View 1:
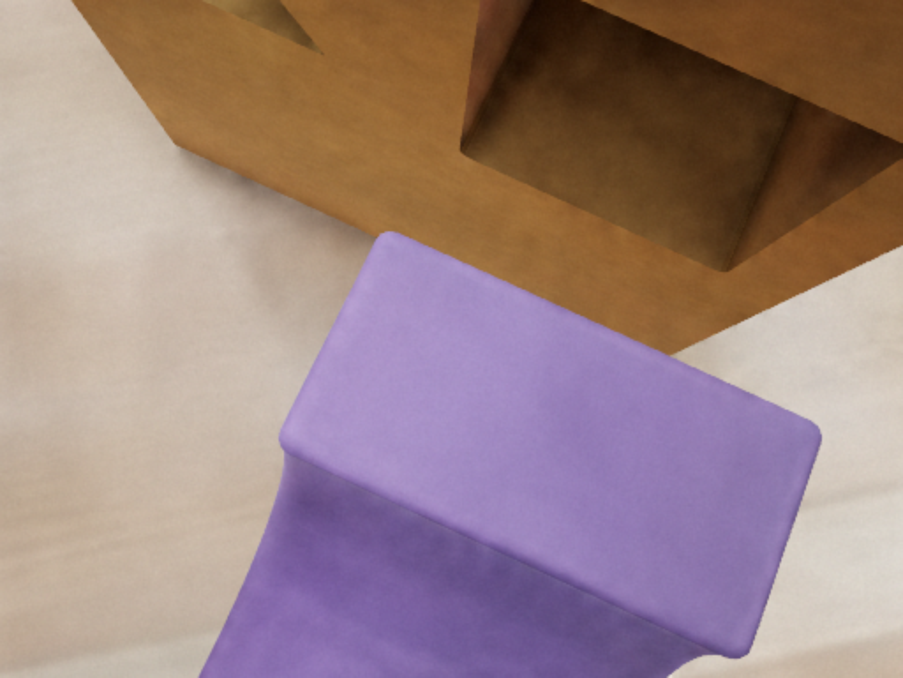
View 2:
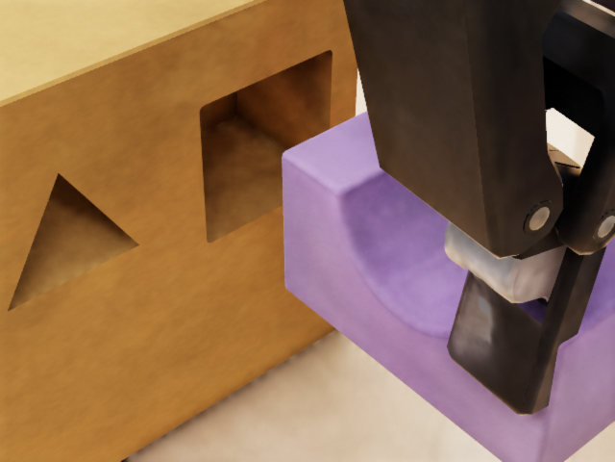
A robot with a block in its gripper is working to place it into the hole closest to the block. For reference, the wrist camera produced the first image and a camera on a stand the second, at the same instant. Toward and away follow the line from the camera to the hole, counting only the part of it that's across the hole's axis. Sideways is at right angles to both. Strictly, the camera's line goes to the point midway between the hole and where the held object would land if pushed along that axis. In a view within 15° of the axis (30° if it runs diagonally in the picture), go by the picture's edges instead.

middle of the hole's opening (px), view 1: (632, 152)
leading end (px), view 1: (556, 365)
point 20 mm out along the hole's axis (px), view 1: (560, 313)
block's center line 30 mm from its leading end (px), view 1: (432, 656)
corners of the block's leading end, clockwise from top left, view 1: (382, 219), (834, 425), (664, 455), (389, 329)
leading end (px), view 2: (344, 189)
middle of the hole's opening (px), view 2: (269, 147)
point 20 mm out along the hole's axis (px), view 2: (323, 188)
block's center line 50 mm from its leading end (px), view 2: (510, 302)
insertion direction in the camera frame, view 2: [-0.65, -0.51, 0.57]
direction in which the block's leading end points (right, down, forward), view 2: [-0.65, -0.48, 0.59]
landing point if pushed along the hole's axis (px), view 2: (273, 137)
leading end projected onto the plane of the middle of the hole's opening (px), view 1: (651, 148)
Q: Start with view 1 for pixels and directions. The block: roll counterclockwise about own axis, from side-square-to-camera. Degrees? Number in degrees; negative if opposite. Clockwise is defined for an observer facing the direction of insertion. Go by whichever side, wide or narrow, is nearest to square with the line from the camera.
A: -6.4
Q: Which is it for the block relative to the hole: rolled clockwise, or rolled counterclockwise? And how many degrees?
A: clockwise, 0.1 deg
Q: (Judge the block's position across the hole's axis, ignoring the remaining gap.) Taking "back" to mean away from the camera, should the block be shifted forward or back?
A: back
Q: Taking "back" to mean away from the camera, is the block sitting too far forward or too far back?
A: too far forward
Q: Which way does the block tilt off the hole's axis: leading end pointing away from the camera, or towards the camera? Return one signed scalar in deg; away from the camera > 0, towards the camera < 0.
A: +2.0
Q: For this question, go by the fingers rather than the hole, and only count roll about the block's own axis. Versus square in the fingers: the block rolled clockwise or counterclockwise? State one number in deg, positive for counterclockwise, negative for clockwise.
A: +10.9
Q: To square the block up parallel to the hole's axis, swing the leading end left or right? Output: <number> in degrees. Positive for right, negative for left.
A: +0.5
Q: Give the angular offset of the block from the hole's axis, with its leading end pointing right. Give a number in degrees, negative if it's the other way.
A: -0.5
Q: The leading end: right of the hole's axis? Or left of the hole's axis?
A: right
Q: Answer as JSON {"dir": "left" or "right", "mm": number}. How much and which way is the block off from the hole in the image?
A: {"dir": "right", "mm": 1.7}
